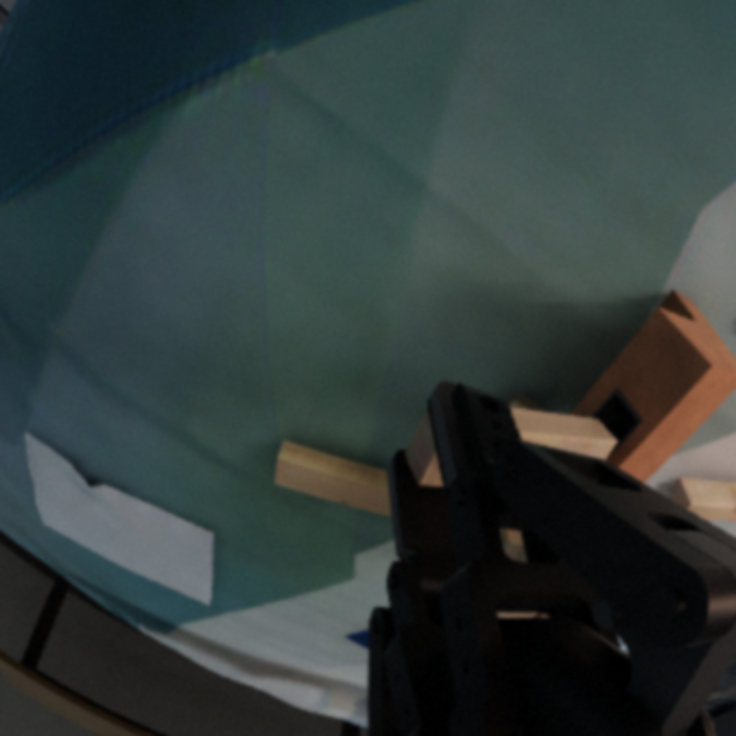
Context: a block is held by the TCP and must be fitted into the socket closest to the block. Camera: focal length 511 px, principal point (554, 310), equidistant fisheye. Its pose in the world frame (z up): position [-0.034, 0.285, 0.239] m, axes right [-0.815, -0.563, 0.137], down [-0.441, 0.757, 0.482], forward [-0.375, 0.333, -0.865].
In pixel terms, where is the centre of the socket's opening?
(606, 429)
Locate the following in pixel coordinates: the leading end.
(591, 453)
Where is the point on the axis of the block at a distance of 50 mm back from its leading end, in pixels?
(490, 447)
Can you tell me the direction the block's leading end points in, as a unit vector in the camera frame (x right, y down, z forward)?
[0.71, 0.23, 0.66]
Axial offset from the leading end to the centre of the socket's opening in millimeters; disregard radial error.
4.2 mm
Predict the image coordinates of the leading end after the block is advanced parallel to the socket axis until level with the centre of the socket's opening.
(598, 453)
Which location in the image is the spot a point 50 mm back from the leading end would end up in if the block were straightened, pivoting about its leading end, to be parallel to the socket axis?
(494, 453)
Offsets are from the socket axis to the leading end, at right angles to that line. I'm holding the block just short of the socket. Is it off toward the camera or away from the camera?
It's off away from the camera.
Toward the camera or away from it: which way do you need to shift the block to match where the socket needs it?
Toward
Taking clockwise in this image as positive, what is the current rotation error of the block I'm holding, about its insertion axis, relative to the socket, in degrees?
-8.9°
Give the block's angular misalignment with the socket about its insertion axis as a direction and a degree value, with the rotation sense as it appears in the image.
anticlockwise 8.9 deg
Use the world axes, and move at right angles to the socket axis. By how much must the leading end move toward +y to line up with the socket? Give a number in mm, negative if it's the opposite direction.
-9.2
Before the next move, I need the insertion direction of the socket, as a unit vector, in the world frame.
[-0.91, 0.00, -0.42]
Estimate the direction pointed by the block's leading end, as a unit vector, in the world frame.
[-0.93, -0.01, -0.36]
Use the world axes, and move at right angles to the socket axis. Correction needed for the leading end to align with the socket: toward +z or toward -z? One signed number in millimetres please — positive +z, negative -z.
-4.2
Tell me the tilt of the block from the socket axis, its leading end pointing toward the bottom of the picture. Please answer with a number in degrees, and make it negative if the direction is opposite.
2.4
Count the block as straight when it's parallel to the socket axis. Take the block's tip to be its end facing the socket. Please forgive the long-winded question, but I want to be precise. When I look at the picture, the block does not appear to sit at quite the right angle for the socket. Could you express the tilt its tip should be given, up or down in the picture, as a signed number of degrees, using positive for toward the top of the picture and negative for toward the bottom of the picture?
+2.4°
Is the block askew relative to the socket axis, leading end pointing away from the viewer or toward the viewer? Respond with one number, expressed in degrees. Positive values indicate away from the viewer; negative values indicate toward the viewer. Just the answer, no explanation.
-2.5
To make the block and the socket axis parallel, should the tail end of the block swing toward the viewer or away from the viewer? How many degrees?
toward, 2.5 deg
